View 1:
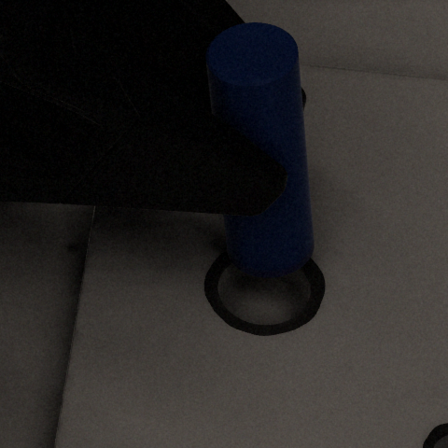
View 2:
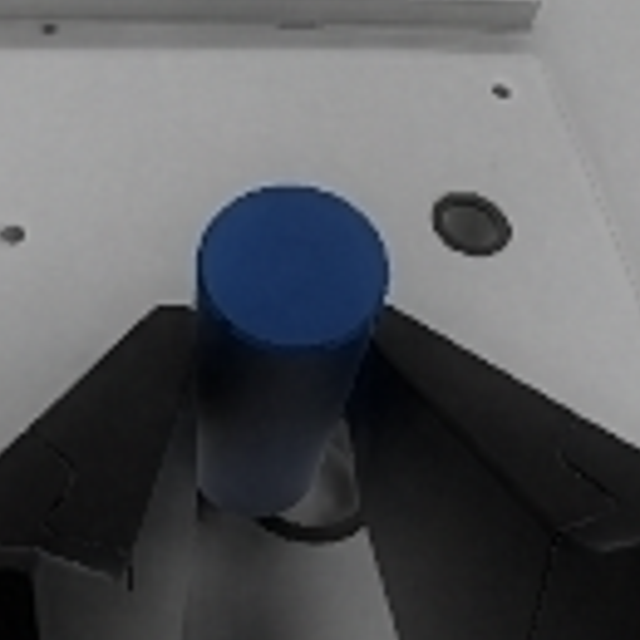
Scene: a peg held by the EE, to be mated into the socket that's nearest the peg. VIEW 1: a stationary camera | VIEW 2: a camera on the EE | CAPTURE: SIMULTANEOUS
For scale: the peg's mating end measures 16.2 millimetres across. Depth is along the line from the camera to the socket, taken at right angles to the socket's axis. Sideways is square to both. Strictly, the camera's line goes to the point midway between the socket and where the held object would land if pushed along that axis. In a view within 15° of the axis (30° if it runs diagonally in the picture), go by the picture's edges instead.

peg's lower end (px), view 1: (270,247)
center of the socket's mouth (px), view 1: (264,287)
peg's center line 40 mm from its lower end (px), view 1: (255,90)
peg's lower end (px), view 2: (254,456)
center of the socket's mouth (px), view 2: (309,463)
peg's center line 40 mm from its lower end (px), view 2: (282,313)
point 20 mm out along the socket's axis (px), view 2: (342,384)
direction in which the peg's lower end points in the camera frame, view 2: [-0.02, 0.57, 0.82]
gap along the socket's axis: 0.003 m
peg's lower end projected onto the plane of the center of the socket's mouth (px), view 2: (251,465)
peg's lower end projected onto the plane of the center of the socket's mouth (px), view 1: (270,256)

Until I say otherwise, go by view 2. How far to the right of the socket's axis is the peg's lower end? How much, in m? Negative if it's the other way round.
-0.007

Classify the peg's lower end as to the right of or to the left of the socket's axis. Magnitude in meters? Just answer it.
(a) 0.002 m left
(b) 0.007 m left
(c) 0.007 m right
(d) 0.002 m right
b

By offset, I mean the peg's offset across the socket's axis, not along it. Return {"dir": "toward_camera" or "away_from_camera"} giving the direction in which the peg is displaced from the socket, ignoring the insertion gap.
{"dir": "toward_camera"}

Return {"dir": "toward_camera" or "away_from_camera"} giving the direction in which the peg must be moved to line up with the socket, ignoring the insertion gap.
{"dir": "away_from_camera"}

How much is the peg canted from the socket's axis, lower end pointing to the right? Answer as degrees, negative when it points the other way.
1

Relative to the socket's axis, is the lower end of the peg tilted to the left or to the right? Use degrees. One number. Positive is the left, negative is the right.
-1

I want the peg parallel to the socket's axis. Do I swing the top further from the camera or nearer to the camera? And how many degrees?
further, 9°

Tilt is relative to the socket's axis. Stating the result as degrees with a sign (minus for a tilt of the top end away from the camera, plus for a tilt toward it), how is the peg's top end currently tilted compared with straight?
+9°

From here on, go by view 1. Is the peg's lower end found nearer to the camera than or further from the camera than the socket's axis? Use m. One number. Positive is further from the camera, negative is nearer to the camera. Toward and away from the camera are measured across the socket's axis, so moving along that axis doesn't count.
0.007

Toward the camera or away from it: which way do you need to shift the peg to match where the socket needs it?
Toward
